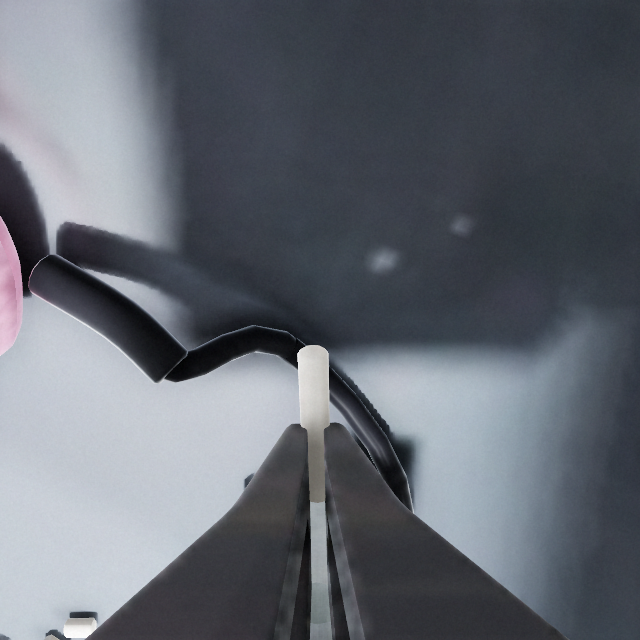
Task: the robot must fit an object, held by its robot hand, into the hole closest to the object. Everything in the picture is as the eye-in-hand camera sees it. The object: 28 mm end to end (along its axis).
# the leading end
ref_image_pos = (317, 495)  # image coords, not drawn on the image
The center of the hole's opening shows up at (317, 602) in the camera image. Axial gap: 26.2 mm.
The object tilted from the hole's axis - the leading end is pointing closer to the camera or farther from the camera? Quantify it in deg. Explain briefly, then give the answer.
Leading end at (317, 495)
20 mm back along its center line: (314, 395)
If it were straight, that would be at (321, 395)
The difference has a component of 0.2 px closer to the camera
At about 3.64 px/mm, that's 0.2 / 3.64 = 0.1 mm
Its tail end leans asin(0.1 / 20) = 0° that way
=> 0°

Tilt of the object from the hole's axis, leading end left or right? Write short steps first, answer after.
Leading end at (317, 495)
20 mm back along its center line: (314, 395)
If it were straight, that would be at (321, 395)
The difference has a component of 6.9 px left
At about 6.49 px/mm, that's 6.9 / 6.49 = 1.1 mm
Its tail end leans asin(1.1 / 20) = 3° that way, so its leading end points right
=> right

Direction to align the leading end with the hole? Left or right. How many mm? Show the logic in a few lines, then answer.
Leading end at (317, 495), hole at (317, 602)
Gap along the axis ≈ 26.2 mm
Pushed straight in, it lands at (313, 603)
Its miss has a component of 3.6 px left
Scale that way ≈ 5.39 px/mm
Offset = 3.6 / 5.39 = 0.7 mm
=> right, 0.7 mm
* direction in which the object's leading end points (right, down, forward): [0.02, 0.88, 0.47]
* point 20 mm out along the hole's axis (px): (320, 522)
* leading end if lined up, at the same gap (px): (321, 494)
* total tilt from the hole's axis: 3°
